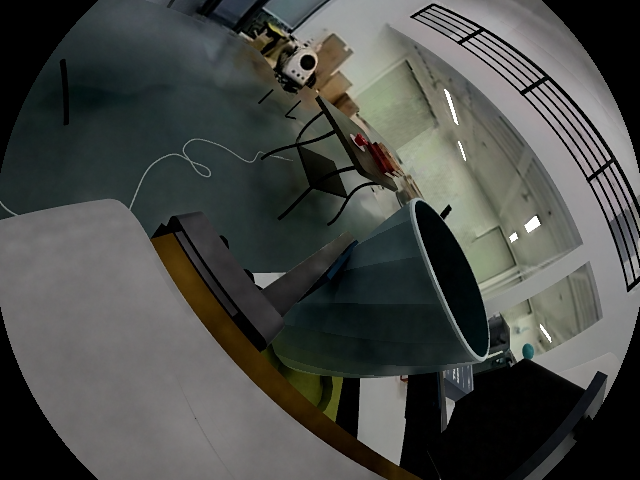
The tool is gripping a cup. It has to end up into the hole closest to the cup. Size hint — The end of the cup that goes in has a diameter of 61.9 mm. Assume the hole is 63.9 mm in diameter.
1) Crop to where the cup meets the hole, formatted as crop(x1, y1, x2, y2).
crop(220, 140, 560, 480)
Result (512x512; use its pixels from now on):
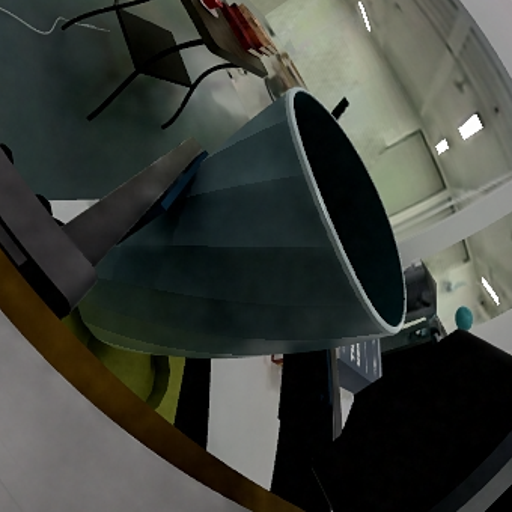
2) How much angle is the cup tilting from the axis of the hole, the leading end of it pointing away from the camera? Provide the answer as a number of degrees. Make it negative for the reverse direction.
6.0
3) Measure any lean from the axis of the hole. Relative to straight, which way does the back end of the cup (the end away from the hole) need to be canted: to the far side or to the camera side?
Far side
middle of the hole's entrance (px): (130, 368)
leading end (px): (124, 296)
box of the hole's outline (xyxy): [83, 314, 169, 421]
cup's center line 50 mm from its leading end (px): (191, 274)
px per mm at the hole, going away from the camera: 1.4
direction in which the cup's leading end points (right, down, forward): [-0.63, 0.48, 0.61]
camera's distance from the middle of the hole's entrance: 20.1 cm
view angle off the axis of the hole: 41.6°
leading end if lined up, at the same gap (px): (148, 367)
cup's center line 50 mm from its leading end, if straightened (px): (199, 275)
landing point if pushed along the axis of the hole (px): (107, 300)
